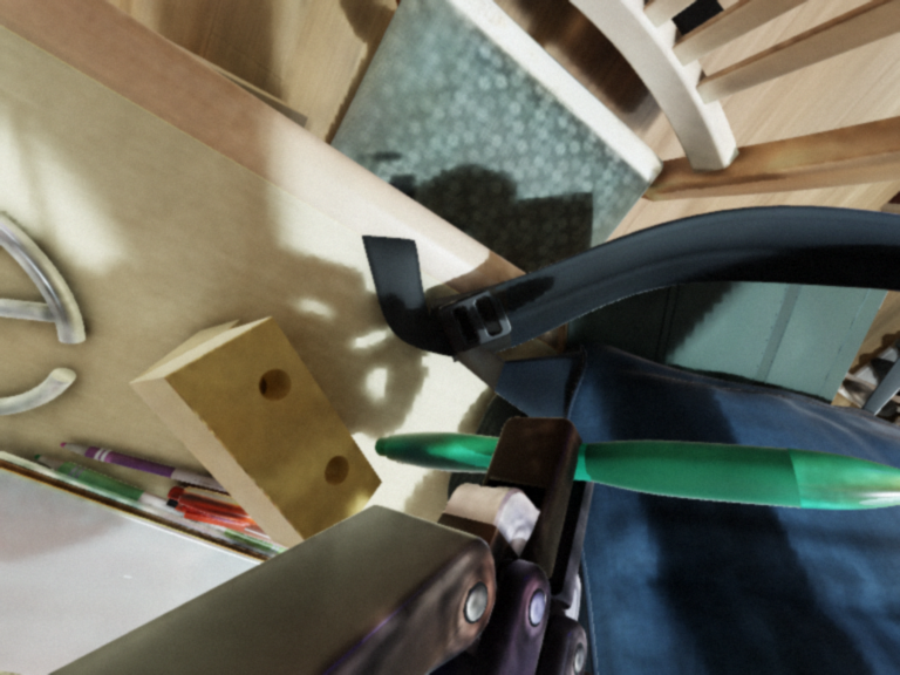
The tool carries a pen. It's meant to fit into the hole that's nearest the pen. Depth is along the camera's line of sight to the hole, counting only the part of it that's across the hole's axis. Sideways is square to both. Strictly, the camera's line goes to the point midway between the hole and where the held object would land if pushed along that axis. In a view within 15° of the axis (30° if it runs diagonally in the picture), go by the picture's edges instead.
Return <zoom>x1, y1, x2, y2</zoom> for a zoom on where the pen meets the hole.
<zoom>290, 320, 490, 520</zoom>
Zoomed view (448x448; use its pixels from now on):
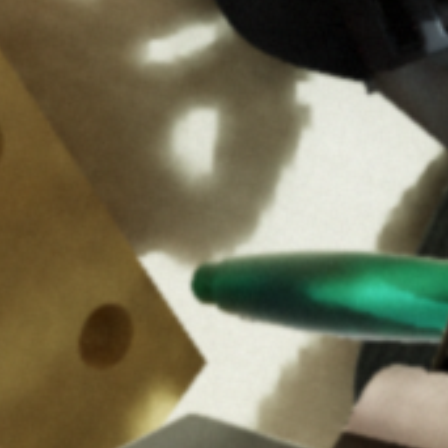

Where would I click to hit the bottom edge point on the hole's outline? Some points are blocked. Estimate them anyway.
(99, 370)

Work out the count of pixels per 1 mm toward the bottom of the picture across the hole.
5.2

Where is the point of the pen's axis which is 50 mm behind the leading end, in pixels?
(420, 298)

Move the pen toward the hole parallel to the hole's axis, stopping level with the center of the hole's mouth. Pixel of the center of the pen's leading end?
(107, 273)

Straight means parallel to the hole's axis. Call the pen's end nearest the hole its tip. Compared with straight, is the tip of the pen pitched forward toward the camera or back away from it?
The tip is pitched back away from the camera.

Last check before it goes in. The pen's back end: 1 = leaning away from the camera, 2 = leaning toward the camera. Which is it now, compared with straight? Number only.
2

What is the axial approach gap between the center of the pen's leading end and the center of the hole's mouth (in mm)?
30 mm

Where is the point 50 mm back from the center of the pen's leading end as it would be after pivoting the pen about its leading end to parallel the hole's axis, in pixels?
(431, 302)

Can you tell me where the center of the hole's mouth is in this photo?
(106, 336)

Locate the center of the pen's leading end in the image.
(204, 282)

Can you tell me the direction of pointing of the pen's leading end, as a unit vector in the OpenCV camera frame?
[-0.77, 0.15, 0.62]

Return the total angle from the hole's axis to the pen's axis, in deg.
3°
